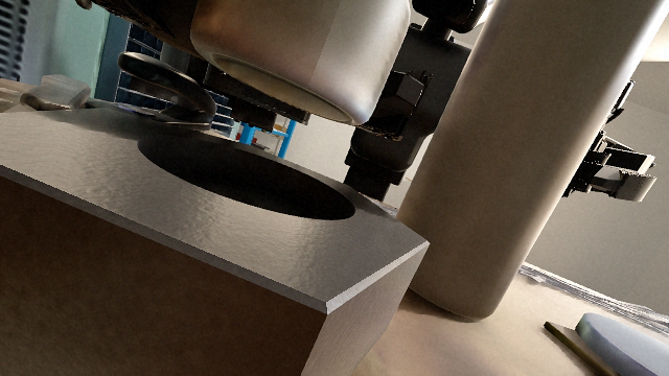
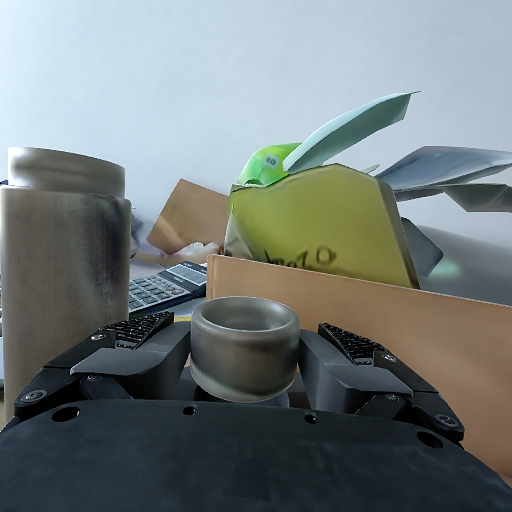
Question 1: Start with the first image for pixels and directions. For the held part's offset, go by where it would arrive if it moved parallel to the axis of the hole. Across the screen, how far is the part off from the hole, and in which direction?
1.5 mm to the left
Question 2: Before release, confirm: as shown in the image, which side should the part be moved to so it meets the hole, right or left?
Right
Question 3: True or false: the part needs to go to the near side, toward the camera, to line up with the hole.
True
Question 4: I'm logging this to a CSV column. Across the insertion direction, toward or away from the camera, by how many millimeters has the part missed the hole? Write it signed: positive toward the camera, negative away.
-14.7
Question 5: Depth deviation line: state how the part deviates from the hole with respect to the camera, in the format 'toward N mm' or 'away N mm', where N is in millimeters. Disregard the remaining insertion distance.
away 14.7 mm
